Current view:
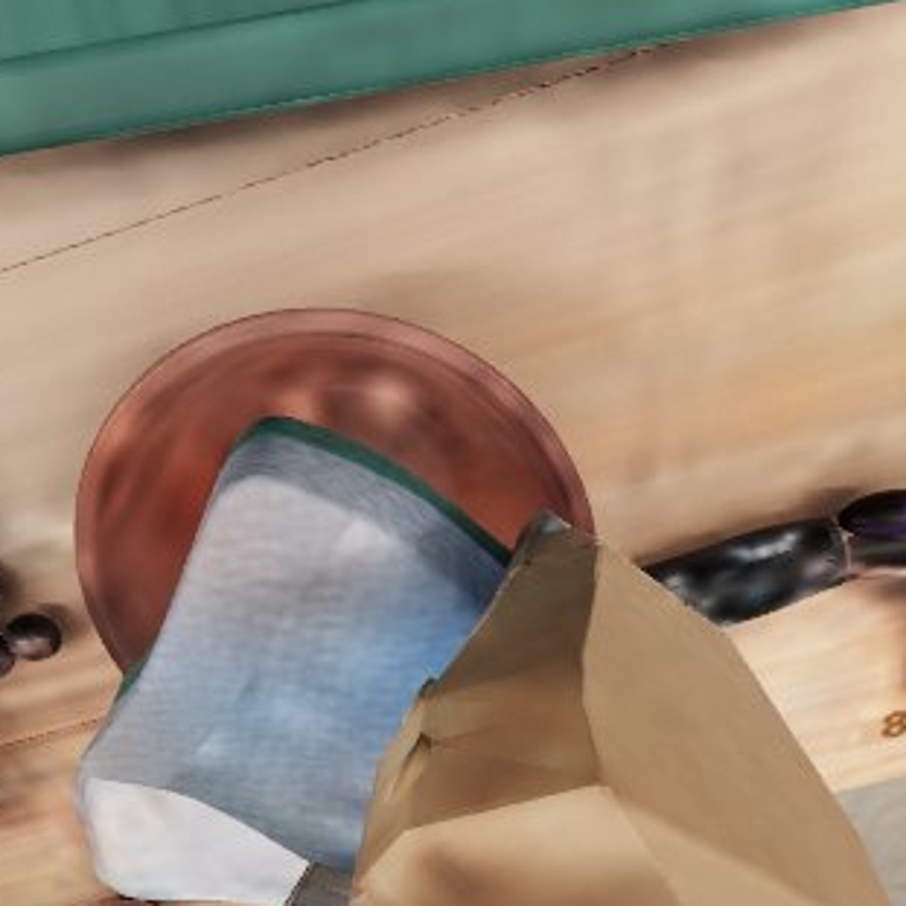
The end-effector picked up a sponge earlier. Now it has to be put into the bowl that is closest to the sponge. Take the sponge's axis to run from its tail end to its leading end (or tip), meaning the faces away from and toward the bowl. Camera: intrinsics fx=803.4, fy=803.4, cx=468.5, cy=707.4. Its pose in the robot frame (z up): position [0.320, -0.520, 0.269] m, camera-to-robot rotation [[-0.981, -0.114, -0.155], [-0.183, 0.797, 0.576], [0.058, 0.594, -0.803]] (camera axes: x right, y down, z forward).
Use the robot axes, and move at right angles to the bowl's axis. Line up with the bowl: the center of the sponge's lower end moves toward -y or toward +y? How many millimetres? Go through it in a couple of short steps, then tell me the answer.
Move to the right ≈ -27.9 mm, along [-1.00, -0.10, 0.00]
Move further from the camera ≈ 19.3 mm, along [-0.10, 1.00, 0.00]
y: -27.9 × -0.1 + 19.3 × 1.0 = 22.1 mm
Final answer: +y, 22.1 mm

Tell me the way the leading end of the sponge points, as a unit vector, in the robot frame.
[0.03, -0.01, -1.00]

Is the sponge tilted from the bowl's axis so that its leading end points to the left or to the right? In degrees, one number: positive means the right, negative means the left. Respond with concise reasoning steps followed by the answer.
Leading end at (456, 683)
10 mm back along its center line: (460, 712)
If it were straight, that would be at (459, 711)
The difference has a component of 1.4 px to the right
At about 4.99 px/mm, that's 1.4 / 4.99 = 0.3 mm
Its tail end leans asin(0.3 / 10) = 2° that way, so its leading end points to the left
Final answer: -2

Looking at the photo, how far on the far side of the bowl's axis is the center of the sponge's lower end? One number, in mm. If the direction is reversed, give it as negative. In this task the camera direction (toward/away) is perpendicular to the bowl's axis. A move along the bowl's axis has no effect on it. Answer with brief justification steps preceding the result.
Leading end at (456, 683), bowl at (344, 598)
Gap along the axis ≈ 69.3 mm
Pushed straight in, it lands at (445, 541)
Its miss has a component of 61.5 px nearer to the camera
Scale that way ≈ 3.18 px/mm
Offset = 61.5 / 3.18 = 19.3 mm
Final answer: -19.3

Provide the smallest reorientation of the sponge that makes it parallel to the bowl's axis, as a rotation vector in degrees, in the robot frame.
[1, 2, 0]

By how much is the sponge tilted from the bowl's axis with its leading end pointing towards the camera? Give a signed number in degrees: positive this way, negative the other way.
1

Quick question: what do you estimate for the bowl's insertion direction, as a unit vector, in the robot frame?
[0.00, 0.00, -1.00]

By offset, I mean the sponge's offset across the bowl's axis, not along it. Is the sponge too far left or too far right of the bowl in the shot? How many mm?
Right, 27.9 mm

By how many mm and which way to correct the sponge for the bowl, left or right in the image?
27.9 mm left

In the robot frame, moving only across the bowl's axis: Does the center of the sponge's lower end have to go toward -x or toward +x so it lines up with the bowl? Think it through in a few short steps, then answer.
Move to the right ≈ -27.9 mm, along [-1.00, -0.10, 0.00]
Move further from the camera ≈ 19.3 mm, along [-0.10, 1.00, 0.00]
x: -27.9 × -1.0 + 19.3 × -0.1 = 26.0 mm
Final answer: +x

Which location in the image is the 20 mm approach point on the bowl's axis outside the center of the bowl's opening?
(339, 633)

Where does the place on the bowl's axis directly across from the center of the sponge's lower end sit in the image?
(324, 750)
